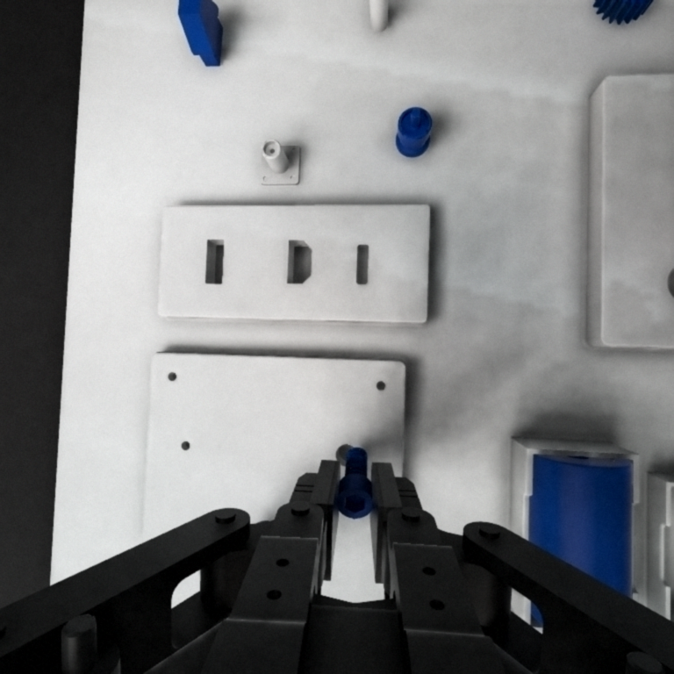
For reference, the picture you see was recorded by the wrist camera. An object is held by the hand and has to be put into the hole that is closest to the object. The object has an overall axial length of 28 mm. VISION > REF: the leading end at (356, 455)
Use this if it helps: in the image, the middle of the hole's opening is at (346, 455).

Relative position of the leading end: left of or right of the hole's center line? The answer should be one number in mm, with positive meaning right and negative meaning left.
5
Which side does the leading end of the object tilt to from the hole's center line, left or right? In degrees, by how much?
2 degrees left
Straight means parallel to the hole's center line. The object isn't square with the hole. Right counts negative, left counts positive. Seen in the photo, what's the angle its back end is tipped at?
-2°
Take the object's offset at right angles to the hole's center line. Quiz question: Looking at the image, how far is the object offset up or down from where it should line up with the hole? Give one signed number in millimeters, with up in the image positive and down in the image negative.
+1 mm
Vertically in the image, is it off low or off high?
High
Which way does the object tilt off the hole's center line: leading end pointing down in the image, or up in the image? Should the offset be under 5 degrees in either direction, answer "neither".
up
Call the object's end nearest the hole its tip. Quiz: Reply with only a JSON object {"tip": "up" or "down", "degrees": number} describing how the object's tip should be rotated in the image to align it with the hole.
{"tip": "down", "degrees": 21}
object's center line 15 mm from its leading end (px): (355, 479)
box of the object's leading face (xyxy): [346, 446, 367, 464]
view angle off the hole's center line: 14 degrees
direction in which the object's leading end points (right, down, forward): [0.07, -0.32, 0.94]
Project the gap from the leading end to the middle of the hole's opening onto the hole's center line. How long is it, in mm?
Can't tell exactly from nearly end-on: roughly 0 to 8 mm. A side view would settle it.
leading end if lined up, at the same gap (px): (345, 458)
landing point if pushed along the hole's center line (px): (357, 452)
